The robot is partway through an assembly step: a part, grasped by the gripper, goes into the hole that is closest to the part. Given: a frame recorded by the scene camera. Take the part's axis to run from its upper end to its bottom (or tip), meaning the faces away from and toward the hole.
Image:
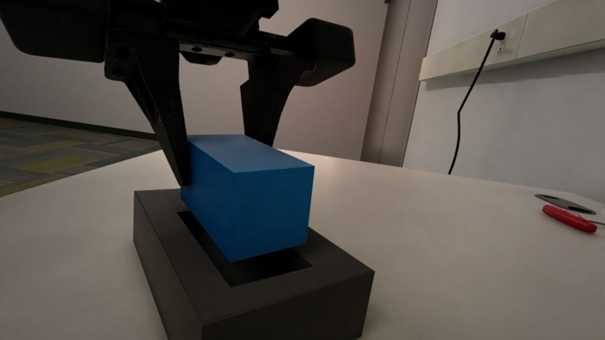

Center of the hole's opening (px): [236, 236]
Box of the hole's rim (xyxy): [176, 206, 313, 287]
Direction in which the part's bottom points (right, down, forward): [-0.10, 0.96, 0.27]
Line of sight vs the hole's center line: 64°
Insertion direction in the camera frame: [-0.14, 0.97, 0.22]
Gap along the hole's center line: 6 mm
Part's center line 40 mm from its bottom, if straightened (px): [243, 148]
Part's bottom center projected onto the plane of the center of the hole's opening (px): [235, 228]
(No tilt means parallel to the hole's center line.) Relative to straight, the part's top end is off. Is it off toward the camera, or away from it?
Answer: toward
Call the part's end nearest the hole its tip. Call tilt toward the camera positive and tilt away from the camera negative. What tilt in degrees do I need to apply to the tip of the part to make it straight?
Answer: +2°
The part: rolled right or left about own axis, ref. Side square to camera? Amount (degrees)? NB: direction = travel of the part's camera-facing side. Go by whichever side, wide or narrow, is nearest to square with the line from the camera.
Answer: Right, 24°
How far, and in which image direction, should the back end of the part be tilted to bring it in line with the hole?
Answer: 3° to the right
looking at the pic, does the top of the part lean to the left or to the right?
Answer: left
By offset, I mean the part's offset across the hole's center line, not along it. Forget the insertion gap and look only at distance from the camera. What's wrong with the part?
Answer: Too far from the camera.
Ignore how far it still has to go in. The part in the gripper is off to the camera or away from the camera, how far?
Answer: Away from the camera, 10 mm.
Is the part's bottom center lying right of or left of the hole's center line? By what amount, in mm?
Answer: Left, 1 mm
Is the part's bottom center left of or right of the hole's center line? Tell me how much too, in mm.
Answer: Left, 1 mm
